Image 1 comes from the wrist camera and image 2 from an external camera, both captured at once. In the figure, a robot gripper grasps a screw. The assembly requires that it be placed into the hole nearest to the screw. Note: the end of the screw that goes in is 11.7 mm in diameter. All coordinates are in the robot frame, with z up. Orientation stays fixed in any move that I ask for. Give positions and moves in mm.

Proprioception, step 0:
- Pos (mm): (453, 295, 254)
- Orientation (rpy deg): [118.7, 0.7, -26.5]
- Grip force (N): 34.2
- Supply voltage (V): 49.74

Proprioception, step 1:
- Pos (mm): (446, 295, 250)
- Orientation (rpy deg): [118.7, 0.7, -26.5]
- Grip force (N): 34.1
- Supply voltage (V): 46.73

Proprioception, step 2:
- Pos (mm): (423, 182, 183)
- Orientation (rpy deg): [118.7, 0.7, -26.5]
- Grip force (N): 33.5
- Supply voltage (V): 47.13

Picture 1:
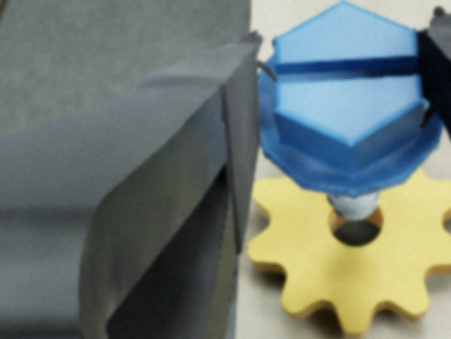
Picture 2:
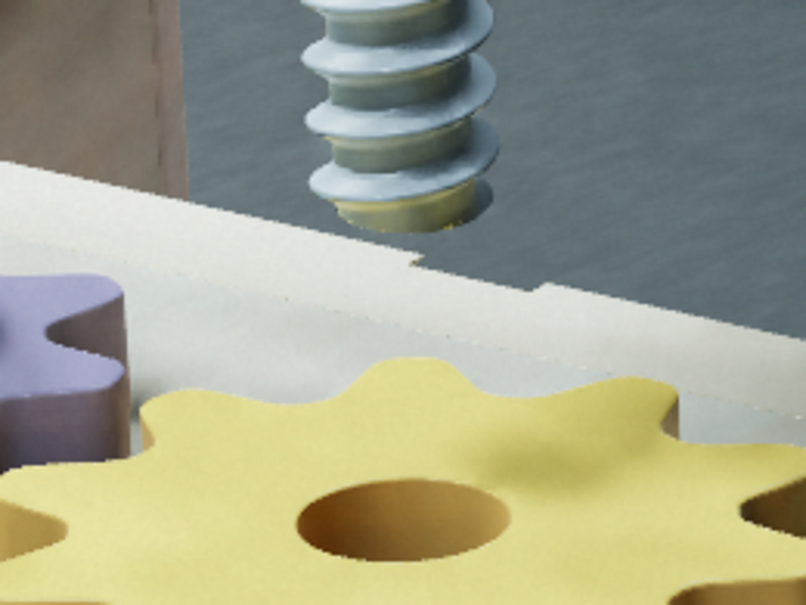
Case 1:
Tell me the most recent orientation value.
[118.7, 0.7, -26.5]
